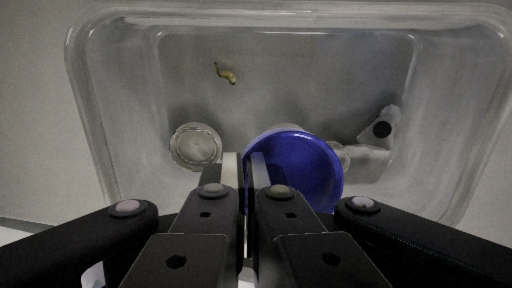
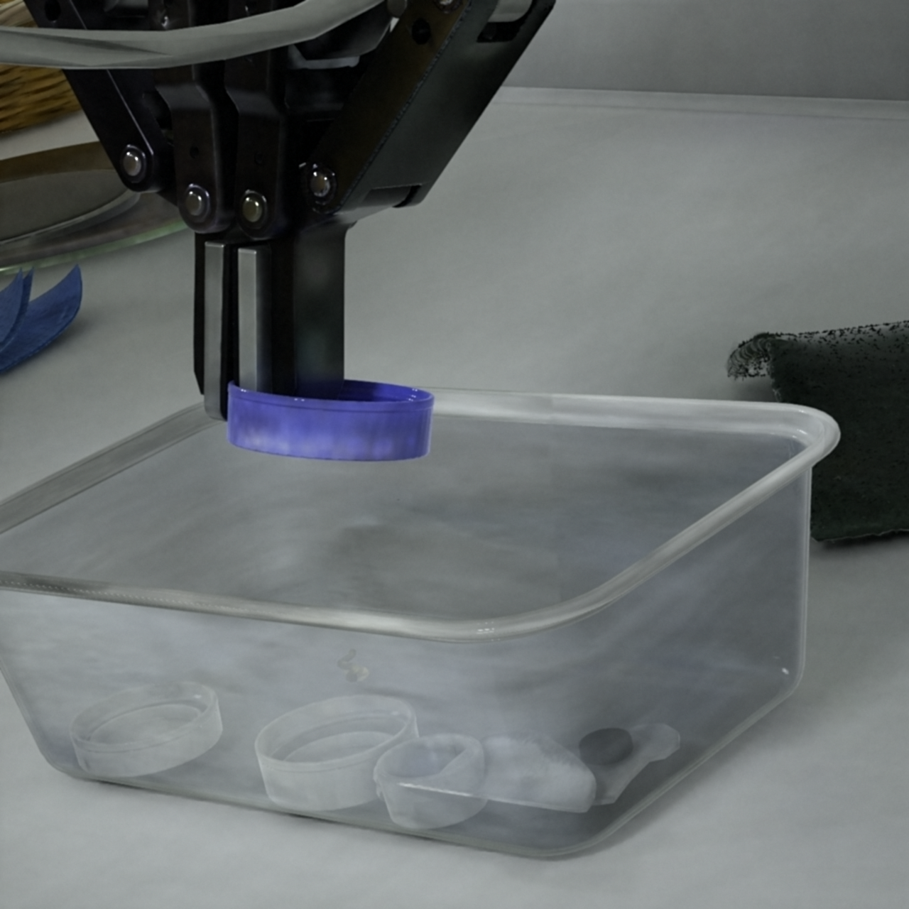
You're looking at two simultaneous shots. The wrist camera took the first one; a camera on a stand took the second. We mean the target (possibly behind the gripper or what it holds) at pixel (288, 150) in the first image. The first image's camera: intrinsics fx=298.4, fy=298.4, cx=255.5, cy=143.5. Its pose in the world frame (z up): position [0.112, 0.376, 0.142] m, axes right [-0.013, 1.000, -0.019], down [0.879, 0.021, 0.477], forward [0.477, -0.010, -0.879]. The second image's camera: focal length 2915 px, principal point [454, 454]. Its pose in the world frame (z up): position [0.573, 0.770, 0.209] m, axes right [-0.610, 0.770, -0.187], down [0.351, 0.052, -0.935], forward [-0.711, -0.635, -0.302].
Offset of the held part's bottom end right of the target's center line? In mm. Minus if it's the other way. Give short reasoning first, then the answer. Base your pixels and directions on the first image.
Leading end at [285, 175], target at [288, 150]
Gap along the axis ≈ 10.5 mm
Pushed straight in, it lands at [283, 162]
Its miss has a component of 6.7 px left
Scale that way ≈ 2.34 px/mm
Offset = 6.7 / 2.34 = 2.9 mm
=> -2.9
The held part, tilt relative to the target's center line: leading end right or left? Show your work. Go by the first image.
Leading end at [285, 175]
10 mm back along its center line: [289, 184]
If it were straight, that would be at [286, 191]
The difference has a component of 3.6 px right
At about 2.69 px/mm, that's 3.6 / 2.69 = 1.3 mm
Its back end leans asin(1.3 / 10) = 7° that way, so its leading end points left
=> left
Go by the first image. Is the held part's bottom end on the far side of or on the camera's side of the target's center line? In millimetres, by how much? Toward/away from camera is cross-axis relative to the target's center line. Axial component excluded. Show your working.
The first image: leading end at [285, 175], target at [288, 150]
The second image: leading end at [328, 446], target at [365, 486]
Let g be the gap along the axis, d the offset away from the first image's camera, and s the offset to the right in the first image
s ≈ -2.9 mm
In the first image it looks 10.1 mm out along the axis: 0.5 g + 0.87 d + 0.02 s = 10.1
In the second image it looks 9.0 mm out along the axis: 0.95 g - 0.26 d - 0.17 s = 9.0
Solving: g = 10.5 mm, d = 5.6 mm
=> far side, 5.6 mm
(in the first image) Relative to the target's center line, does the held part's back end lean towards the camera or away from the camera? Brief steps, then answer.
Leading end at [285, 175]
10 mm back along its center line: [289, 184]
If it were straight, that would be at [286, 191]
The difference has a component of 6.0 px towards the camera
At about 2.17 px/mm, that's 6.0 / 2.17 = 2.8 mm
Its back end leans asin(2.8 / 10) = 16° that way, so its leading end points away from the camera
=> towards
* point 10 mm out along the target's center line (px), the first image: [290, 162]
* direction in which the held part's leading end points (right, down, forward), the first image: [-0.07, -0.19, 0.98]
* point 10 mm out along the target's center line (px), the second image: [355, 438]
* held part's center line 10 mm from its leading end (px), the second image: [331, 396]
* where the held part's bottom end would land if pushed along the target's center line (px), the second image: [338, 496]
